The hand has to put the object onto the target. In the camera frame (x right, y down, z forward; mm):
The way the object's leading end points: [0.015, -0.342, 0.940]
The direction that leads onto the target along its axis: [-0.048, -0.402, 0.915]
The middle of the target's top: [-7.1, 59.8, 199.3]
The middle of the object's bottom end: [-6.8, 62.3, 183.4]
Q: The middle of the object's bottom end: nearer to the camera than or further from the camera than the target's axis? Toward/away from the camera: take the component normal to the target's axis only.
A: nearer

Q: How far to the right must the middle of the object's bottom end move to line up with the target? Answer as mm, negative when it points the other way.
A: +0.5

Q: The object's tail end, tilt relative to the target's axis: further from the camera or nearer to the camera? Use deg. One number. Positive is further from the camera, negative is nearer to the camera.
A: -3.7

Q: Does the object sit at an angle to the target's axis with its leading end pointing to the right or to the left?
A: right
